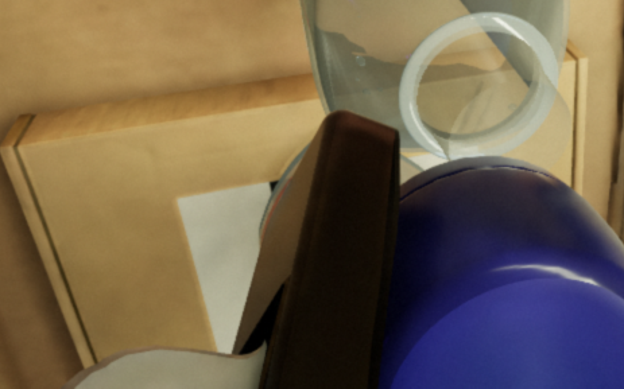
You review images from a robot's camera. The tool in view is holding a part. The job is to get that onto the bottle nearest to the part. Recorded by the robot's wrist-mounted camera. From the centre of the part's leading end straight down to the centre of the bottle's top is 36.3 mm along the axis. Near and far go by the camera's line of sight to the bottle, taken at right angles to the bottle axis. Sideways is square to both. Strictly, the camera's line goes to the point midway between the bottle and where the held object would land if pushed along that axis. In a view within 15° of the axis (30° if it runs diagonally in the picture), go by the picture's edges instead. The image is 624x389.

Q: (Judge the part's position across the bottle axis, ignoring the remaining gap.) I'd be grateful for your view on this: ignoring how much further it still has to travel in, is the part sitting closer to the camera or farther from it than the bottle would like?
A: closer
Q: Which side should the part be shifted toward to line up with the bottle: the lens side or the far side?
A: the far side
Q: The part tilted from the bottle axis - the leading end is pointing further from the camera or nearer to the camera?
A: Further
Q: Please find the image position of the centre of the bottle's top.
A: (511, 138)
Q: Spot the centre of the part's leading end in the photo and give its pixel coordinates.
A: (474, 271)
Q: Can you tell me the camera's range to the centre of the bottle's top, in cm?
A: 11.8 cm
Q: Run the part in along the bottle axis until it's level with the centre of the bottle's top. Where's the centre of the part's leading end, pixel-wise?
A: (412, 120)
